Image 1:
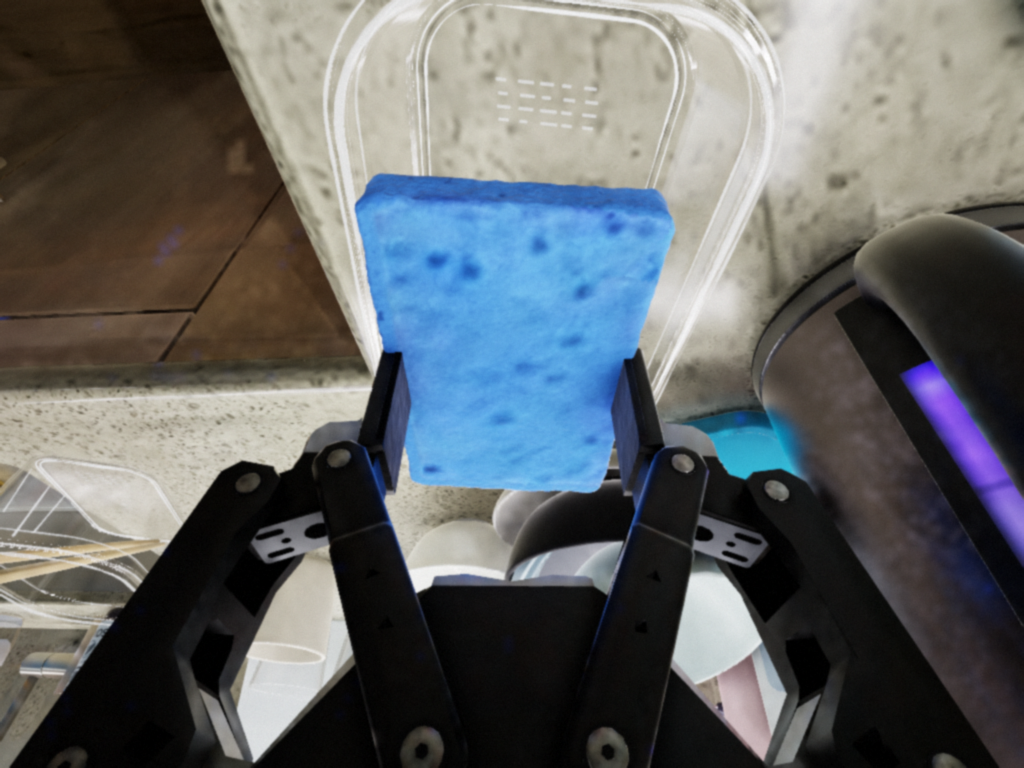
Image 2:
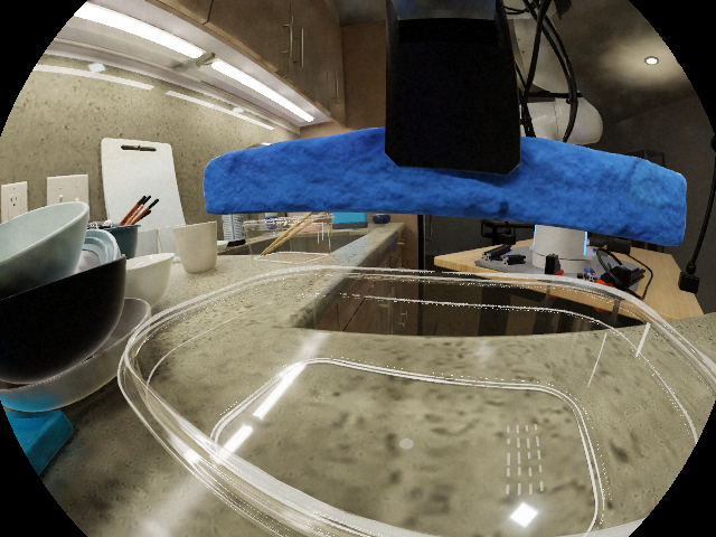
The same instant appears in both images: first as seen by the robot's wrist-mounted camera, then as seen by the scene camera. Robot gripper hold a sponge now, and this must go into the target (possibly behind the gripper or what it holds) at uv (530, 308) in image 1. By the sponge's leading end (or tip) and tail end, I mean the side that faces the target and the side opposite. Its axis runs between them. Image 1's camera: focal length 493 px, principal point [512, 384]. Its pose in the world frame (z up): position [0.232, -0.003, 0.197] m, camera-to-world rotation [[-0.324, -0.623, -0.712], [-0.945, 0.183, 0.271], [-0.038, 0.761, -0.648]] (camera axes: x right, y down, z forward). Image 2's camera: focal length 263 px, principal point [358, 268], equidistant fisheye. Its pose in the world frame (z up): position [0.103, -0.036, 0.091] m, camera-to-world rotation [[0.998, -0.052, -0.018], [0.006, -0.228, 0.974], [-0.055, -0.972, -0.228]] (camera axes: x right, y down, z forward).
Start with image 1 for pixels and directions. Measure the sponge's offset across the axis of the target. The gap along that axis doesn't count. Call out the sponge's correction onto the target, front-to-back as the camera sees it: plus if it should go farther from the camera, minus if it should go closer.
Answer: +7.6 mm
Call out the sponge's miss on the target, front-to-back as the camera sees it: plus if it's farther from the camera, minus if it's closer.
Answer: -7.6 mm
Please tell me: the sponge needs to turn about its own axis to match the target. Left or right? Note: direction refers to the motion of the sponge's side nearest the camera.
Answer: right
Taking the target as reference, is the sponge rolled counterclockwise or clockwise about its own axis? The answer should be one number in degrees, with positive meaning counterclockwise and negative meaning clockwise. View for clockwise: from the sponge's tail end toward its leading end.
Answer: 3
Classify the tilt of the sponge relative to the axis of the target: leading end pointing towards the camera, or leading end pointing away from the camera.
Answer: away
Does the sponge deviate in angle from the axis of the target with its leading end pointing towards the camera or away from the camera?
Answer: away
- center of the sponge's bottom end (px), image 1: [511, 355]
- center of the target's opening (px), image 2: [414, 320]
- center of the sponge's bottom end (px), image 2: [442, 211]
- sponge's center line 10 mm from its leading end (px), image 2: [442, 177]
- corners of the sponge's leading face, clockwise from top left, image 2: [197, 216], [323, 206], [569, 223], [692, 253]
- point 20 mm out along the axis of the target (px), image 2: [414, 254]
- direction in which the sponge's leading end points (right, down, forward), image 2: [-0.01, 0.97, 0.24]
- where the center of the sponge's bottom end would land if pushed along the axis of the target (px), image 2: [440, 314]
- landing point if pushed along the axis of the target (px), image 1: [514, 291]
